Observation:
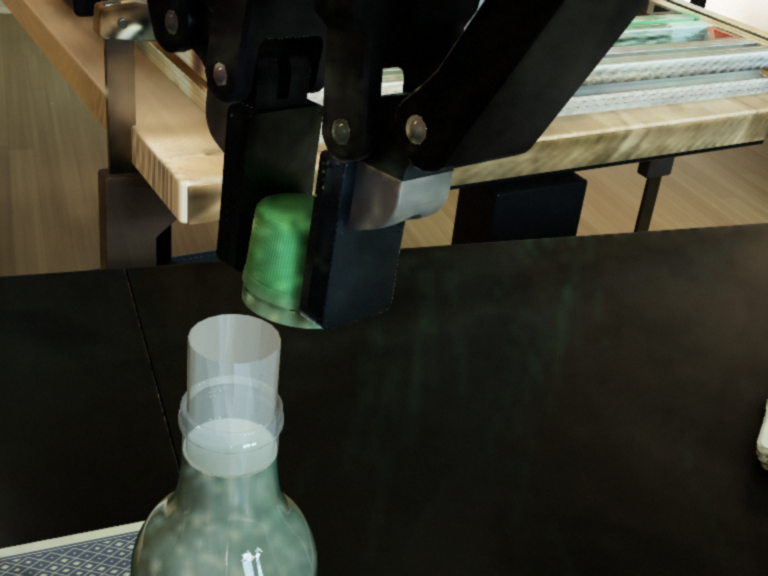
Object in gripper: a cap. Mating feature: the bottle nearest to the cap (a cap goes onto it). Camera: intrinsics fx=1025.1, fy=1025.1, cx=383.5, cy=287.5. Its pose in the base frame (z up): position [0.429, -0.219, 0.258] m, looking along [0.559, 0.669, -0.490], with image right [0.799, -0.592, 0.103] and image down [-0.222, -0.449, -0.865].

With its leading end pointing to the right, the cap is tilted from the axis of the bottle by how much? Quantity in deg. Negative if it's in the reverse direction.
-6.2
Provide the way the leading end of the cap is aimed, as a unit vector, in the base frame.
[-0.14, -0.02, -0.99]
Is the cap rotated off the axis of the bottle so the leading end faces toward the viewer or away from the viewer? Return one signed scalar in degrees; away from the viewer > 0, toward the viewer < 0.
-5.4
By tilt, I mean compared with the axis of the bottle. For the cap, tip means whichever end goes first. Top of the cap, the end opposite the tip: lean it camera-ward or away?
Camera-ward
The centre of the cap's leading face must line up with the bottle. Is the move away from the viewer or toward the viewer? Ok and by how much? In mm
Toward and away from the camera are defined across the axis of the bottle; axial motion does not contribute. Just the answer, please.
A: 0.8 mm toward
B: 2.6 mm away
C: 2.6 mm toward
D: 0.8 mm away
C
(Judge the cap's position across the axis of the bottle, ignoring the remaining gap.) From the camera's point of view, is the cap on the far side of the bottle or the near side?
The far side
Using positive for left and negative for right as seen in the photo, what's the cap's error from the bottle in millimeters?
-13.5 mm
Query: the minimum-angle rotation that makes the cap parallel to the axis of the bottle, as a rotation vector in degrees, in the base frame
[1, -8, 0]
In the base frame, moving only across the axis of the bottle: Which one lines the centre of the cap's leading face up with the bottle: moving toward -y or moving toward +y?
+y
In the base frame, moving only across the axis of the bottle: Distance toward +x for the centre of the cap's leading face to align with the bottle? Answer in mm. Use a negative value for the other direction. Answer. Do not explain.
-12.8
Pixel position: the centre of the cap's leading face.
(296, 303)
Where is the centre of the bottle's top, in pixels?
(234, 337)
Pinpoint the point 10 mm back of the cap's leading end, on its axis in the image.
(303, 263)
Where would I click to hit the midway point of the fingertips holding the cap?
(301, 285)
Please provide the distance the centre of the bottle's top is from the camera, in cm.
23.6 cm
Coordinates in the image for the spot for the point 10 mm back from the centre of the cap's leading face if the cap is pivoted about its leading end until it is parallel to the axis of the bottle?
(299, 265)
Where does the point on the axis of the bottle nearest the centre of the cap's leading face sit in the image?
(235, 306)
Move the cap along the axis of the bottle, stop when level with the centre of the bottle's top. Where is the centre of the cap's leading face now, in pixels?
(294, 334)
